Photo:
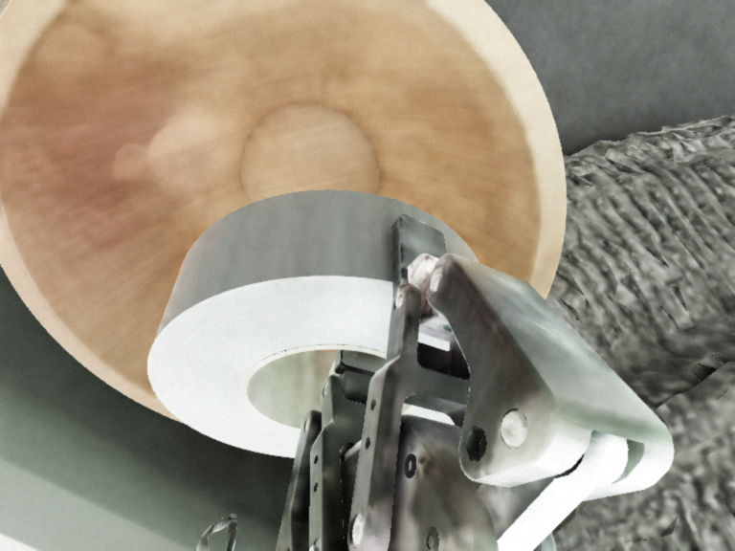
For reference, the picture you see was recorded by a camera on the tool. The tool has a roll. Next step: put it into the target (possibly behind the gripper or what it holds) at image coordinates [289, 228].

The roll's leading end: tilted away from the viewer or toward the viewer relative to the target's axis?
Toward
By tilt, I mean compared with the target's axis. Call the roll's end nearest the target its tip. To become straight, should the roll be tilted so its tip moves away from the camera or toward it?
It should be tilted so its tip moves away from the camera.
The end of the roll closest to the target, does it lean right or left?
It leans left.
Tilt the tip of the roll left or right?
Right
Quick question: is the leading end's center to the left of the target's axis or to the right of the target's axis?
Right
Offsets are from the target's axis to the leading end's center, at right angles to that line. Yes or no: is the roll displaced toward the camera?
No
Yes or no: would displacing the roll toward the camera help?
Yes
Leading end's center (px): (334, 311)
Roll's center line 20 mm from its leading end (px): (334, 343)
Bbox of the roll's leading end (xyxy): [178, 189, 484, 385]
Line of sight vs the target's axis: 27 deg
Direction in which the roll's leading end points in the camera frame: [-0.03, -0.73, 0.68]
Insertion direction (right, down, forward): [0.02, -0.52, 0.86]
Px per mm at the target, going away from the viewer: 1.4
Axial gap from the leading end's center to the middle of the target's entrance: 65 mm
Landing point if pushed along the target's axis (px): (343, 253)
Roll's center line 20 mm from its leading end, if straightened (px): (331, 336)
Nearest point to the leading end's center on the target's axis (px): (266, 282)
